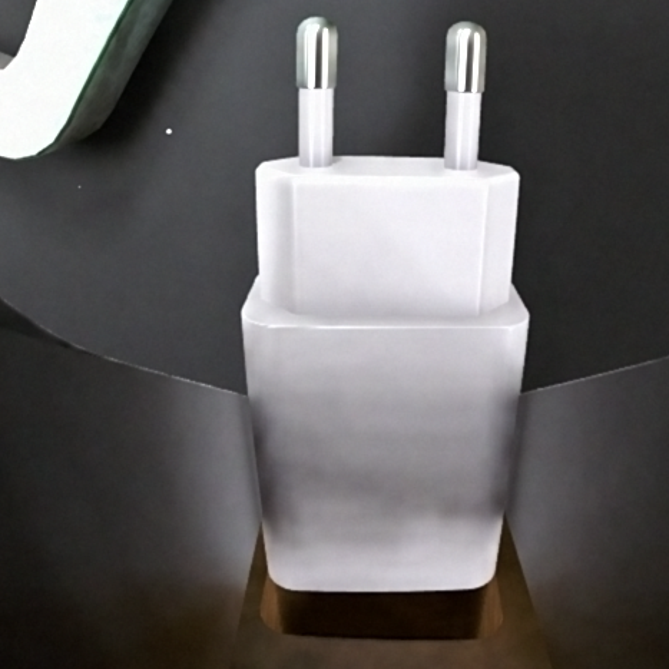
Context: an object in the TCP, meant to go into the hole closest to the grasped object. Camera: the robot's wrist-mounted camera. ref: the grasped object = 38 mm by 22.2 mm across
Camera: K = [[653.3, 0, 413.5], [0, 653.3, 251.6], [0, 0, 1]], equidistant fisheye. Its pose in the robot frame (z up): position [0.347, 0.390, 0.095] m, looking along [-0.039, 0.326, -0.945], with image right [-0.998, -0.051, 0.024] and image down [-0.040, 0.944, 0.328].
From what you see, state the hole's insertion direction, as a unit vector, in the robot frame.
[0.00, 1.00, 0.00]

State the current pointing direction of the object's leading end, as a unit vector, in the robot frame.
[-0.01, 1.00, 0.01]

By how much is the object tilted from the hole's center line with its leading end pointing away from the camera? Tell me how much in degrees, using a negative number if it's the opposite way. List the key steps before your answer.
If it were straight, the object would be seen about 45° from end-on
It's seen about 46° from end-on
Its tail end leans 46 - 45 = 1° further from the camera, so its leading end points nearer to the camera
So: -1

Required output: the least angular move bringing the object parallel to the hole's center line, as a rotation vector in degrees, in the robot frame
[-1, 0, -1]

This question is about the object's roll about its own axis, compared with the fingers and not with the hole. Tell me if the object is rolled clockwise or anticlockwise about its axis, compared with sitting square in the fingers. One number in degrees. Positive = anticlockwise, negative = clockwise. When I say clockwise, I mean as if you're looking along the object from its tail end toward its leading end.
0

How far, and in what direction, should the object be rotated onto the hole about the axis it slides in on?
2 degrees clockwise

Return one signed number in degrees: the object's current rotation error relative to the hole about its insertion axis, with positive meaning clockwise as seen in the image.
-2

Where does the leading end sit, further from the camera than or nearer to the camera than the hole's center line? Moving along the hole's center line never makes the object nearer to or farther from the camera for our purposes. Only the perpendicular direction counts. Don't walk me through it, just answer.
further

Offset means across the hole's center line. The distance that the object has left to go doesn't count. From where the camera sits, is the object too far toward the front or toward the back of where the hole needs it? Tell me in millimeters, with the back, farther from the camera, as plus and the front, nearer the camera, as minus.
+6.4 mm

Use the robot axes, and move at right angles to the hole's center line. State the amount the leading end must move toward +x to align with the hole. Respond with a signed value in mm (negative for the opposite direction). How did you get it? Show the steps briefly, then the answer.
Move to the right ≈ 0.4 mm, along [-1.00, 0.00, 0.01]
Move further from the camera ≈ -6.4 mm, along [-0.01, 0.00, -1.00]
x: 0.4 × -1.0 + -6.4 × -0.01 = -0.3 mm
So: -0.3

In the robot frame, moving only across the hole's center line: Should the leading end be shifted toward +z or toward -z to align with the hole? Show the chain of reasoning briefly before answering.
Move to the right ≈ 0.4 mm, along [-1.00, 0.00, 0.01]
Move further from the camera ≈ -6.4 mm, along [-0.01, 0.00, -1.00]
z: 0.4 × 0.01 + -6.4 × -1.0 = 6.4 mm
So: +z

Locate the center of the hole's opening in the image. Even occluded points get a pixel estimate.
(381, 585)

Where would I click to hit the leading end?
(381, 545)

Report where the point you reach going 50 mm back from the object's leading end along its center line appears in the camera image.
(385, 277)

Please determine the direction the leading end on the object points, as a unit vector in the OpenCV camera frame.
[-0.04, 0.95, 0.31]

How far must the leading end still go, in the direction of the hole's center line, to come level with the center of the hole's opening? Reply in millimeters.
3.5 mm

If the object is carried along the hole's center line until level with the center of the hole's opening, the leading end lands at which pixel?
(380, 559)
